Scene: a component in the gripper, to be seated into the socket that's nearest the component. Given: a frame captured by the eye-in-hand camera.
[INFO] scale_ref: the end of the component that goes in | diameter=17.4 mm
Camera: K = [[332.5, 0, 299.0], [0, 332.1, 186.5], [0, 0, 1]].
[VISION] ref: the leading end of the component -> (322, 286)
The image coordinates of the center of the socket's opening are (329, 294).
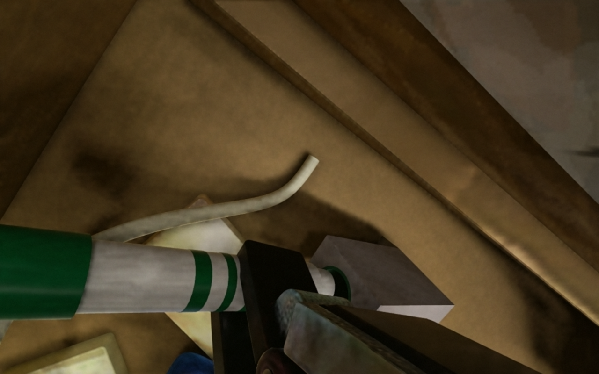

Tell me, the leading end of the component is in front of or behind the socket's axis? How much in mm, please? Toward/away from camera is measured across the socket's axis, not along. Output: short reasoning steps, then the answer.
Leading end at (322, 286), socket at (329, 294)
Gap along the axis ≈ 2.4 mm
Pushed straight in, it lands at (326, 286)
Its miss has a component of 2.8 px away from the viewer
Scale that way ≈ 1.85 px/mm
Offset = 2.8 / 1.85 = 1.5 mm
=> 1.5 mm behind
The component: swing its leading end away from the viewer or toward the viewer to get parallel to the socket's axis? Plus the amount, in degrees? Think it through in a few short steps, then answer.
If it were straight, the component would be seen about 44° from end-on
It's seen about 45° from end-on
Its rear end leans 45 - 44 = 1° away from the viewer, so its leading end points toward the viewer
=> 1 degree away
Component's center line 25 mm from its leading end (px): (271, 284)
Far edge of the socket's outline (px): (312, 293)
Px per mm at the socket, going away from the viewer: 1.9
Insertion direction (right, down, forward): [0.75, 0.22, 0.63]
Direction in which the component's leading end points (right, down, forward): [0.75, 0.22, 0.63]
